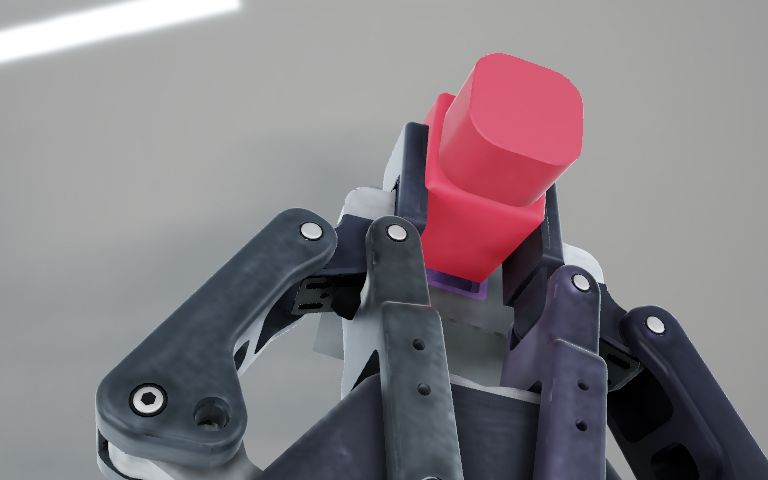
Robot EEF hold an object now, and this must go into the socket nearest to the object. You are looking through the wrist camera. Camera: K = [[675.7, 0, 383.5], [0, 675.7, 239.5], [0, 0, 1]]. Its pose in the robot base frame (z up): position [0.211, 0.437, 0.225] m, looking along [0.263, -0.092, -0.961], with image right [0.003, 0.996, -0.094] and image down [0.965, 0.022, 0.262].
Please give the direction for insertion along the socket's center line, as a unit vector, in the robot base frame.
[0.91, -0.26, -0.32]

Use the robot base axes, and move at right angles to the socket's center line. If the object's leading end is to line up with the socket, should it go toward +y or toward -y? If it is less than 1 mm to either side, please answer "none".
none

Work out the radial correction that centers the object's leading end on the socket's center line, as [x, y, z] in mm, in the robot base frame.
[0.0, -0.5, 0.5]

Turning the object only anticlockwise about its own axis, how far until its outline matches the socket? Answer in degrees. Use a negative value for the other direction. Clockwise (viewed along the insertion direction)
-8

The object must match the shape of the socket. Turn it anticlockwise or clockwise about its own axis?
clockwise

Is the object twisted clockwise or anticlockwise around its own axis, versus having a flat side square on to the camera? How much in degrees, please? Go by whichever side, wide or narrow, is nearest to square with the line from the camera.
25 deg anticlockwise

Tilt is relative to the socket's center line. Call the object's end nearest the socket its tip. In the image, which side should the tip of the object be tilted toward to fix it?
Right

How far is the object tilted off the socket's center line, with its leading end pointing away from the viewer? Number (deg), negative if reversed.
24

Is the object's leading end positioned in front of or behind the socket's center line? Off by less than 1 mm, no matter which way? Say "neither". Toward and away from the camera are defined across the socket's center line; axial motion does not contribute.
neither
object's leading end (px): (439, 223)
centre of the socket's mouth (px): (430, 246)
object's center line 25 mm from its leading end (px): (472, 180)
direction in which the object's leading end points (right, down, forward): [-0.29, 0.44, 0.85]
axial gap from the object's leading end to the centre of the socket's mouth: 8.3 mm
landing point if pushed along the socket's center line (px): (431, 245)
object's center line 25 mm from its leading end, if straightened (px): (463, 151)
